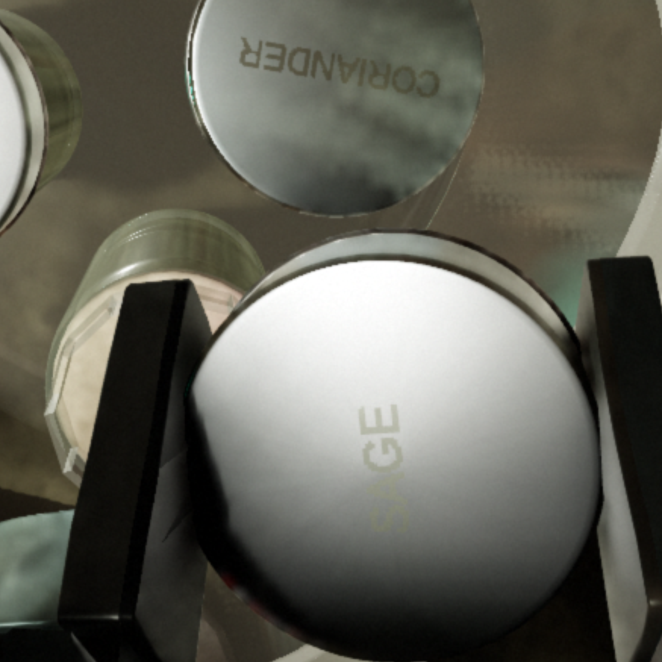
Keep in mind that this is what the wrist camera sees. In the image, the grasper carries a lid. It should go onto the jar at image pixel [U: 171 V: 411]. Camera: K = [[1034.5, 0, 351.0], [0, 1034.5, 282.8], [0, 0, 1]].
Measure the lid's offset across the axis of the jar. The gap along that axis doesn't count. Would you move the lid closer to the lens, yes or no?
No
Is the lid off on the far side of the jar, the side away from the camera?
No
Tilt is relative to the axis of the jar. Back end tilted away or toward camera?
toward
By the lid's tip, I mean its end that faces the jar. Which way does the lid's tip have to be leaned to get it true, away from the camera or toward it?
Toward
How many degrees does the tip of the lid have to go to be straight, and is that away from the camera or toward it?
4°, toward the camera
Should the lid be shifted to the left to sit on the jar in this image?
Yes
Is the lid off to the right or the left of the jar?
It's off to the right.
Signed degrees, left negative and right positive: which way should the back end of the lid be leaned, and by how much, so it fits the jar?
+15°
